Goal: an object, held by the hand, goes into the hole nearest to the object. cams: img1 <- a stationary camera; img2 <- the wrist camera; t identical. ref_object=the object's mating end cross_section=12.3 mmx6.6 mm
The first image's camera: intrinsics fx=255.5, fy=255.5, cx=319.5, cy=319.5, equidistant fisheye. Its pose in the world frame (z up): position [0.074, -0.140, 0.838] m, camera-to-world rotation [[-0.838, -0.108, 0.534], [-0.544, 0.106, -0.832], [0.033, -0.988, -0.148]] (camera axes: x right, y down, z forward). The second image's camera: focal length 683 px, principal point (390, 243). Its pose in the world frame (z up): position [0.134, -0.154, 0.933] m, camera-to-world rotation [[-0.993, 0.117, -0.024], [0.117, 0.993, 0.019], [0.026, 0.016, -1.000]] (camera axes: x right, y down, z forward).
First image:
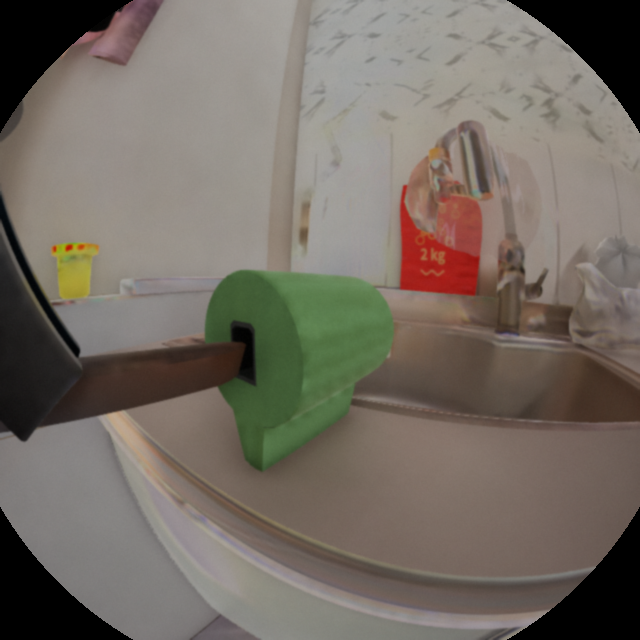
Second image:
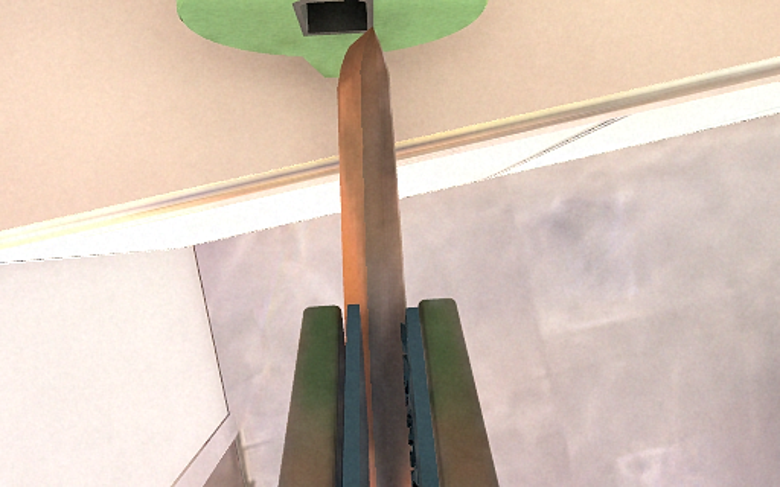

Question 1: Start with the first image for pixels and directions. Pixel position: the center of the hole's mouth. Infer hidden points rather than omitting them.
(242, 352)
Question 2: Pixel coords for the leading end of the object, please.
(242, 358)
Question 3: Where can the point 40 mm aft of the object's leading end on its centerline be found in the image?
(106, 383)
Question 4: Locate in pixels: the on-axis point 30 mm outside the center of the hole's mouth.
(152, 372)
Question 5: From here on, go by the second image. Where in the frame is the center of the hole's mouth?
(335, 17)
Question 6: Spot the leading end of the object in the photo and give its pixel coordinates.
(360, 36)
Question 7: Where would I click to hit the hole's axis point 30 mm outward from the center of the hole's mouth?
(346, 193)
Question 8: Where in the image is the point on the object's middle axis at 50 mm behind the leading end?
(376, 327)
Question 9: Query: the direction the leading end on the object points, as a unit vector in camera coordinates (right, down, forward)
[-0.05, -1.00, 0.02]
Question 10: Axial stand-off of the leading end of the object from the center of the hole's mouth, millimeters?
3.2 mm
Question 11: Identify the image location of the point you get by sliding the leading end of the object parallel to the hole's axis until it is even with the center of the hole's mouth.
(359, 17)
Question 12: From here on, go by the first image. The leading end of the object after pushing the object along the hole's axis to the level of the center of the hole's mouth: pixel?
(250, 356)
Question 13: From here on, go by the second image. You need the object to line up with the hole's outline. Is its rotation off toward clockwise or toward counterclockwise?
It's off toward clockwise.
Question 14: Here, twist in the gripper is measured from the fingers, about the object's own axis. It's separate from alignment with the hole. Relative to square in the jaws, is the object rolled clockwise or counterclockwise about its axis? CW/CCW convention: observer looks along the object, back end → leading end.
clockwise
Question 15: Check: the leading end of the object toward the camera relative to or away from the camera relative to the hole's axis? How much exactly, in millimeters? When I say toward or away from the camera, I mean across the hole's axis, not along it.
away, 0.5 mm
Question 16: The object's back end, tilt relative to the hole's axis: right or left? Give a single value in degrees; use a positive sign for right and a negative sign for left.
-0.4
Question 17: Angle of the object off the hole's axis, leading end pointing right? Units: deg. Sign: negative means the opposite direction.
0.4
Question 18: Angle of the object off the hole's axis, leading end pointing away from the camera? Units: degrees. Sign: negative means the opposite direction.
2.3
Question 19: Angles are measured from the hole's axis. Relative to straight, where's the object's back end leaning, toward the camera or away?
It's leaning toward the camera.
